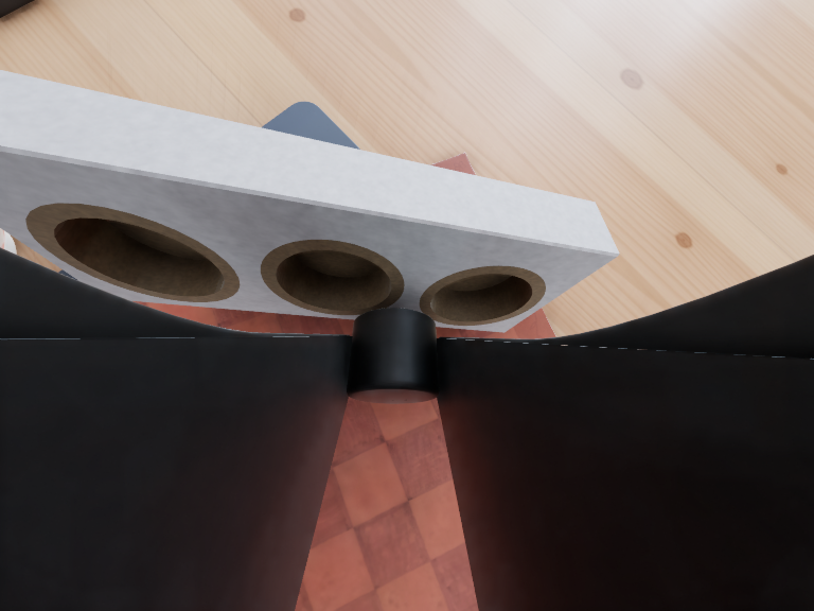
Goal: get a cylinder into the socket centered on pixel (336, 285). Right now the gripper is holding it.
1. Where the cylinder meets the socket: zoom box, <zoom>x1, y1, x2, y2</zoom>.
<zoom>220, 150, 550, 480</zoom>
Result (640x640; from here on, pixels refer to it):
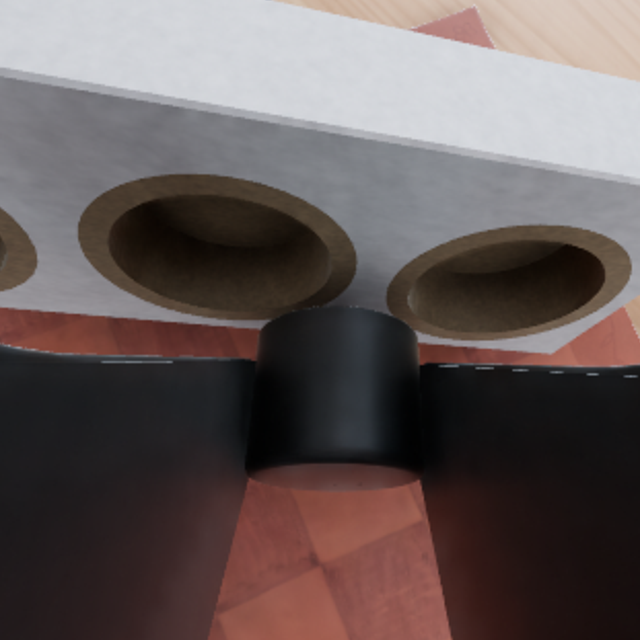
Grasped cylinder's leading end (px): (338, 341)
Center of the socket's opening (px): (224, 263)
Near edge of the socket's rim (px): (215, 195)
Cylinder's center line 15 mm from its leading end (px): (336, 423)
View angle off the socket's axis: 59°
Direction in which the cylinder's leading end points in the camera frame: [0.00, -0.88, 0.47]
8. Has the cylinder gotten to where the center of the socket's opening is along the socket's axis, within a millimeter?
No
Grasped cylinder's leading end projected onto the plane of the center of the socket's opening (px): (338, 306)
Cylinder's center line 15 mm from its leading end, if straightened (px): (338, 423)
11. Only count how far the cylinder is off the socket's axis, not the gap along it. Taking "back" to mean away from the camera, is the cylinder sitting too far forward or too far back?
too far back
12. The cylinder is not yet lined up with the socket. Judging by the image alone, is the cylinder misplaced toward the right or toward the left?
Toward the right
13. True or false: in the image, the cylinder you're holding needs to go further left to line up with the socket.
True
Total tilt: 1°
